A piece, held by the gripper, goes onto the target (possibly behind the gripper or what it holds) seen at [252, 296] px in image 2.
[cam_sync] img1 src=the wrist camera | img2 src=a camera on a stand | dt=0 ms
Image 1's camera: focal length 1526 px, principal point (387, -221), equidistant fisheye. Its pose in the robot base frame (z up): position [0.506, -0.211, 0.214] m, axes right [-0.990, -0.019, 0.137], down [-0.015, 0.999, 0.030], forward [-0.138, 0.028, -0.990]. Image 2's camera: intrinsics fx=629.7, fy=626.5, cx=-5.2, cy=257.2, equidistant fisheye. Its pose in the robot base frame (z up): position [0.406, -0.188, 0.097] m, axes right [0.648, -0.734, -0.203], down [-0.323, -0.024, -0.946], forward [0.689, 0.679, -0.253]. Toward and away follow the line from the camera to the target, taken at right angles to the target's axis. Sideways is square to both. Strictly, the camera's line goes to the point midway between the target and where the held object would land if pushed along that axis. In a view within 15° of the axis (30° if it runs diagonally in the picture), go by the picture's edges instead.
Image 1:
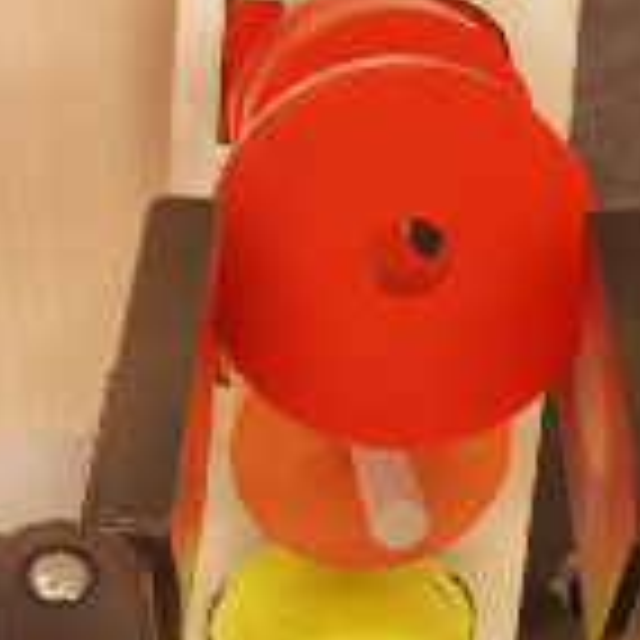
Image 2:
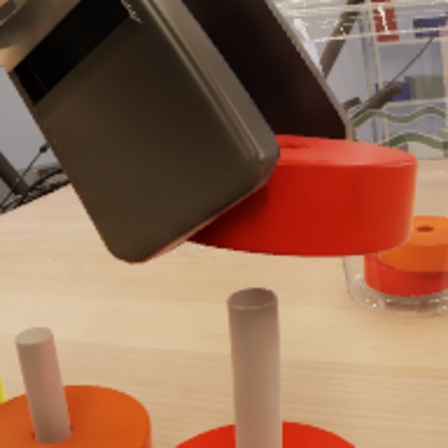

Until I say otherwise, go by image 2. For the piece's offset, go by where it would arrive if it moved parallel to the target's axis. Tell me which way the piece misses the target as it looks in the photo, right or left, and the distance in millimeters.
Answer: Right, 4 millimeters
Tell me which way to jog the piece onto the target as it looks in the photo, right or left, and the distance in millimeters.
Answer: Left, 4 millimeters
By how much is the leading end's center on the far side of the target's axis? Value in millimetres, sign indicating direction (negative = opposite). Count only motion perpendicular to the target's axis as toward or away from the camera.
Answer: 5
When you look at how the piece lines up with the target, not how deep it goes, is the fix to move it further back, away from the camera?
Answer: No
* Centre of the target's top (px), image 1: (443, 233)
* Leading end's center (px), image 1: (398, 241)
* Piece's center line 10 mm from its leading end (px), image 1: (403, 263)
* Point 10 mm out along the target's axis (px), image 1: (461, 265)
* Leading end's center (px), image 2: (275, 221)
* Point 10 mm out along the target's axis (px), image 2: (245, 222)
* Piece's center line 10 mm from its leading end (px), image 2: (279, 146)
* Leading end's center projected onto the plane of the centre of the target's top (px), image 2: (280, 280)
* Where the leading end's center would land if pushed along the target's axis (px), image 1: (386, 215)
